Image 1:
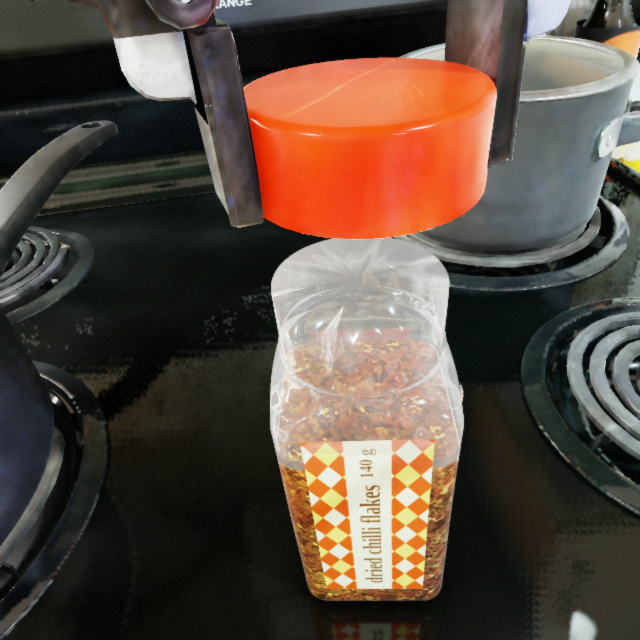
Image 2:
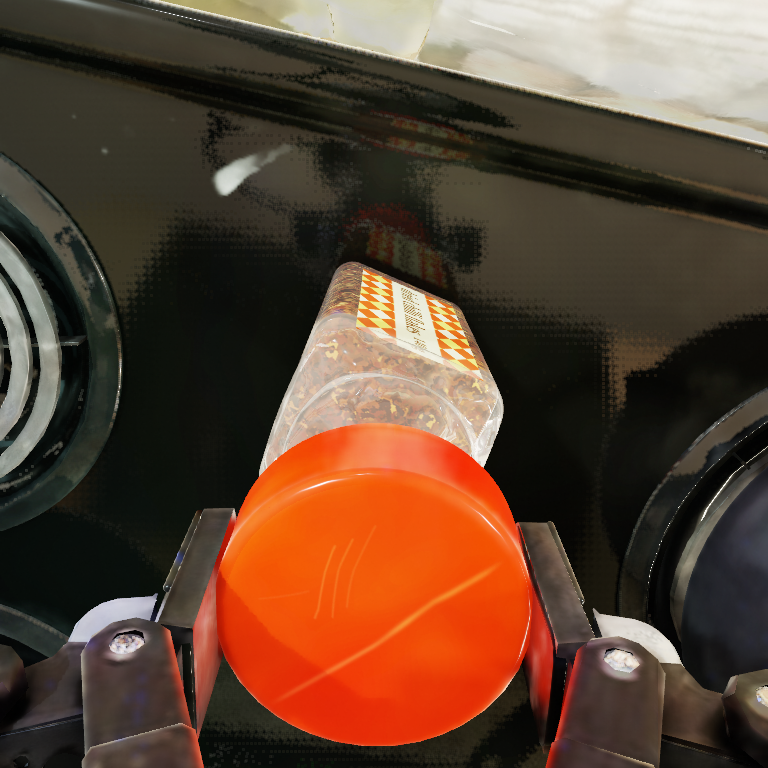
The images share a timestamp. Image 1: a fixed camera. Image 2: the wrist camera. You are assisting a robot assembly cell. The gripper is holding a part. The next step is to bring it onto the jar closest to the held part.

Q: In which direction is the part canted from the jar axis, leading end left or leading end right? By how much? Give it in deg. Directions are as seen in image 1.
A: left, 1°

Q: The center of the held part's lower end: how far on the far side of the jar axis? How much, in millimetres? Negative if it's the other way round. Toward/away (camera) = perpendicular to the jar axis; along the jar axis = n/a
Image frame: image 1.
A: -4.6

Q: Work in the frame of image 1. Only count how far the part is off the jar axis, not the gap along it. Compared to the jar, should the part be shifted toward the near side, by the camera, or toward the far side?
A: Toward the far side, 4.6 mm.

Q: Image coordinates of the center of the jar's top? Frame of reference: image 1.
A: (358, 278)

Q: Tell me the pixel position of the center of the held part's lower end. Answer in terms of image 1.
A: (364, 182)

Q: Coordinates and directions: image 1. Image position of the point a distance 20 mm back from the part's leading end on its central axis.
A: (362, 94)

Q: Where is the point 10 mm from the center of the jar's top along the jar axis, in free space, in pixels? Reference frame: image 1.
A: (357, 247)

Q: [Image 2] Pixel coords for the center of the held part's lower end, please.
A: (375, 554)

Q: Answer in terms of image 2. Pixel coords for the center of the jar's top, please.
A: (378, 505)

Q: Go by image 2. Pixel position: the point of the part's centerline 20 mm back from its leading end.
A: (372, 614)

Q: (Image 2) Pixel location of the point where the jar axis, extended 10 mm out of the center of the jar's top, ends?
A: (377, 525)

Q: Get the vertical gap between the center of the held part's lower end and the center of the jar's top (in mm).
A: 30.6 mm

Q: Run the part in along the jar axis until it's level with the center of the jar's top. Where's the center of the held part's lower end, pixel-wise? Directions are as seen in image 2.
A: (377, 485)

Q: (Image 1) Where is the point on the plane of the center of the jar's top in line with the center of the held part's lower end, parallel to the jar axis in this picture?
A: (366, 287)
